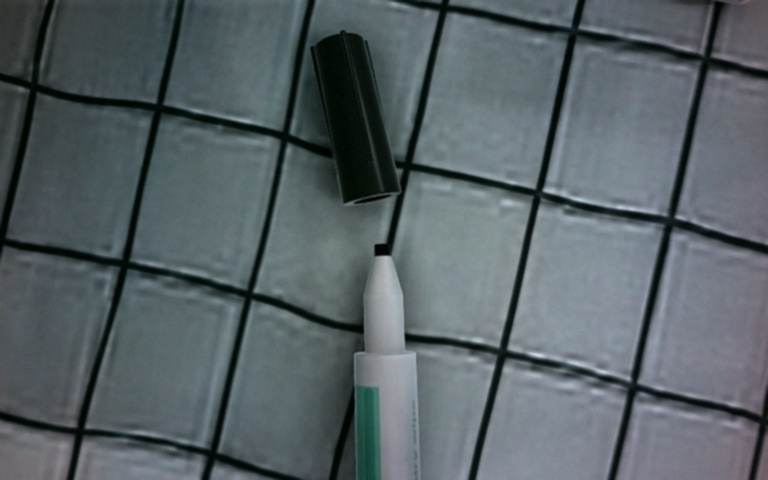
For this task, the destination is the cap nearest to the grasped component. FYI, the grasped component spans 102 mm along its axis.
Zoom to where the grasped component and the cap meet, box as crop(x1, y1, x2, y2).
crop(260, 180, 470, 390)
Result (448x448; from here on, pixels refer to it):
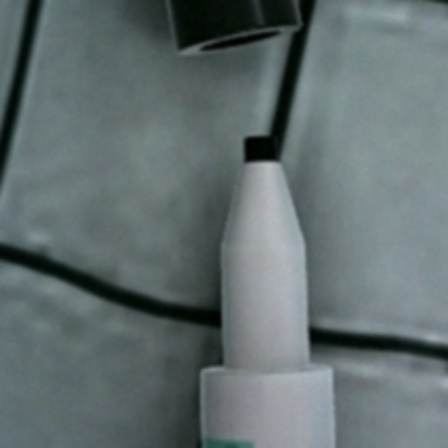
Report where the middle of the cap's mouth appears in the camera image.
[239, 41]
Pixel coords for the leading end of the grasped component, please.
[260, 138]
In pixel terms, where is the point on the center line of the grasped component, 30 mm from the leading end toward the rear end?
[267, 392]
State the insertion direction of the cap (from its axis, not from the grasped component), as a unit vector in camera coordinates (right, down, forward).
[-0.21, -0.98, 0.02]
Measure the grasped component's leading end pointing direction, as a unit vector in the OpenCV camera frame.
[-0.03, -0.99, 0.16]
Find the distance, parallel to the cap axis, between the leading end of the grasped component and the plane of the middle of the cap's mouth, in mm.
12.2 mm
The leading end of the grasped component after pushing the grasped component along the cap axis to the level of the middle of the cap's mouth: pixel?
[238, 39]
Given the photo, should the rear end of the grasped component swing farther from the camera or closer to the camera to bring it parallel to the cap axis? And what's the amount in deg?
farther, 8°
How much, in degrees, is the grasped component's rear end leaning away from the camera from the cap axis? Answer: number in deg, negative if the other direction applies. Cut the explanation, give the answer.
-8
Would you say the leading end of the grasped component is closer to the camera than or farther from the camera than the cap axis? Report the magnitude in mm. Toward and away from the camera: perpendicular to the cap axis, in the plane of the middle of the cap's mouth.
Can't tell exactly from this view: probably between 7.0 mm closer and 4.0 mm farther. I'd look again from closer, or from another side.
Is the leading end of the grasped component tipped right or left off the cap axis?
right
